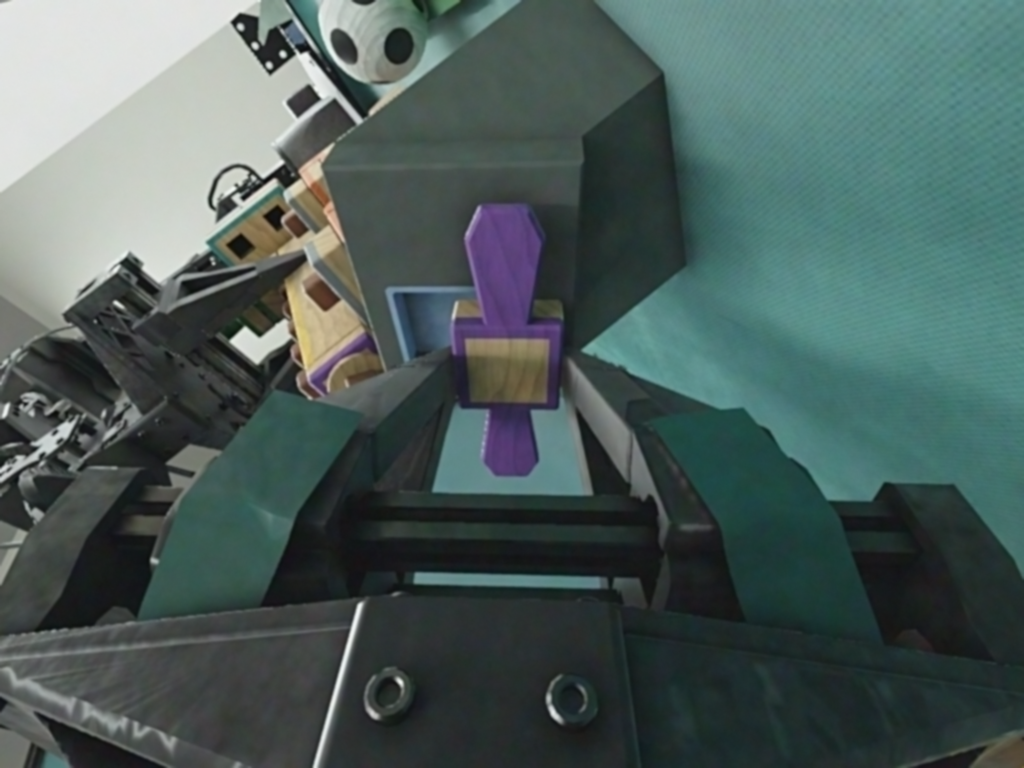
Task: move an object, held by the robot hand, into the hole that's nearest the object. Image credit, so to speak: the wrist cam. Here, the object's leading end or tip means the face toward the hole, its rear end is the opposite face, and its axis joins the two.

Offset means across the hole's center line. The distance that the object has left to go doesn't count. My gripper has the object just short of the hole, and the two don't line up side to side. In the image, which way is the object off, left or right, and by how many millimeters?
Right, 18.0 mm
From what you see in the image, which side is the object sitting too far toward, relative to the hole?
The right
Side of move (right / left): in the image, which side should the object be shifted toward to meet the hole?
Left
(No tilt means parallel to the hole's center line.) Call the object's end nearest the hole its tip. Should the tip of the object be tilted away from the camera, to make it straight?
No
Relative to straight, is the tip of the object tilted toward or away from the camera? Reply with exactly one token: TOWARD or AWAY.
AWAY
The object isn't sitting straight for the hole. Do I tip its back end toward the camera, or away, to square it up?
Away
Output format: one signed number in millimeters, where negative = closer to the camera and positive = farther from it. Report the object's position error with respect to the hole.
-4.0
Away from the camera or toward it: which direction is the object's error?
Toward the camera.
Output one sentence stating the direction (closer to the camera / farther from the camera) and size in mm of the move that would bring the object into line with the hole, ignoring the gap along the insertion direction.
Move it 4.0 mm farther from the camera.
